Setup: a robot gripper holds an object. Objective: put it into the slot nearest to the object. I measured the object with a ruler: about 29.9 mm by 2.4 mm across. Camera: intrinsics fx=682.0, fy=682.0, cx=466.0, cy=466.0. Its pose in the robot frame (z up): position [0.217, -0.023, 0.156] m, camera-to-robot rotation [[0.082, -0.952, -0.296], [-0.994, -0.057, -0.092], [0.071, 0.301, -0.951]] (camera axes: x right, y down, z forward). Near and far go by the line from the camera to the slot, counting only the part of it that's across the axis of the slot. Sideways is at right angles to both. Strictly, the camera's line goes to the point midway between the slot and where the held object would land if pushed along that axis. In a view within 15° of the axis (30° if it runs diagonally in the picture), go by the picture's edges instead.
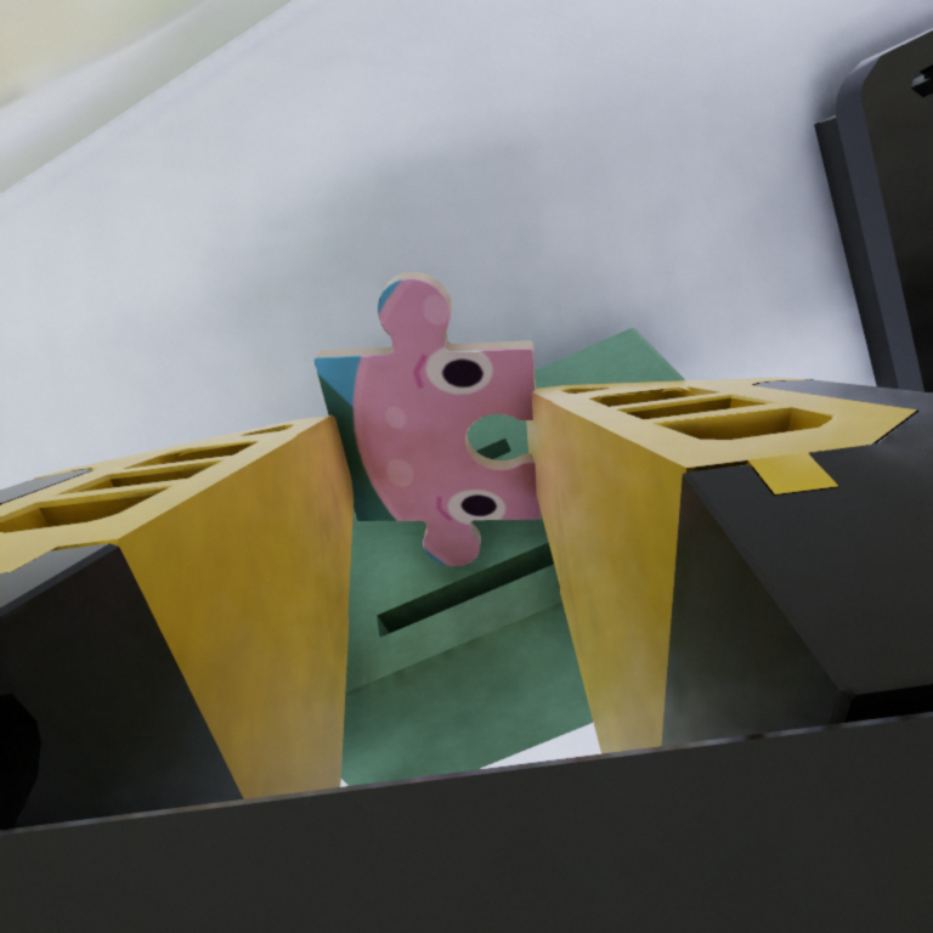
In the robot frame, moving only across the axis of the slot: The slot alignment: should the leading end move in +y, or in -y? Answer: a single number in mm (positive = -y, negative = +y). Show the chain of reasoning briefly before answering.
Move right ≈ -0.5 mm, along [0.51, -0.84, -0.17]
Move away from the camera ≈ -4.3 mm, along [0.19, 0.31, -0.93]
y: -0.5 × -0.84 + -4.3 × 0.31 = -0.9 mm
Answer: 0.9
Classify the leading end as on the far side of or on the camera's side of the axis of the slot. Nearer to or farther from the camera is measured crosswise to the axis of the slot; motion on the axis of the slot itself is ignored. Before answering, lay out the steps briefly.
Leading end at [455, 562], slot at [466, 588]
Gap along the axis ≈ 2.5 mm
Pushed straight in, it lands at [460, 571]
Its miss has a component of 18.2 px away from the camera
Scale that way ≈ 4.18 px/mm
Offset = 18.2 / 4.18 = 4.4 mm
Answer: far side
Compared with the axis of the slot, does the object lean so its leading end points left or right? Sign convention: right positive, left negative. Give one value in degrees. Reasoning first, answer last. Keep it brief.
Leading end at [455, 562]
50 mm back along its center line: [410, 280]
If it were straight, that would be at [311, 309]
The difference has a component of 98.5 px right
At about 7.9 px/mm, that's 98.5 / 7.9 = 12.5 mm
Its rear end leans asin(12.5 / 50) = 14° that way, so its leading end points left
Answer: -14
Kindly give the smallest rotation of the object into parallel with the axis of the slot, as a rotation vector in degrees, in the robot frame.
[-5, -1, 14]
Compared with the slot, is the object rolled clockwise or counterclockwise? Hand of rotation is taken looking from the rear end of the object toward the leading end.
clockwise
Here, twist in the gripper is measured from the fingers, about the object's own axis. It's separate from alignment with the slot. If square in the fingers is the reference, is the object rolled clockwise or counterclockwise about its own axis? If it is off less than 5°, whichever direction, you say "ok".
clockwise
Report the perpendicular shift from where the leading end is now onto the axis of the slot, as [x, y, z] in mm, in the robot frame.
[-1.1, -0.9, 4.1]
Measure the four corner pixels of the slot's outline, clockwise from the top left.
[376, 615], [552, 540], [561, 561], [379, 637]
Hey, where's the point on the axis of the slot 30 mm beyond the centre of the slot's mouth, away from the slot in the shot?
[391, 457]
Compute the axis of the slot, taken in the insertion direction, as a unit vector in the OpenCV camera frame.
[0.35, 0.72, 0.59]
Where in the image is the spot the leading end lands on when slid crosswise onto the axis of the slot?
[461, 579]
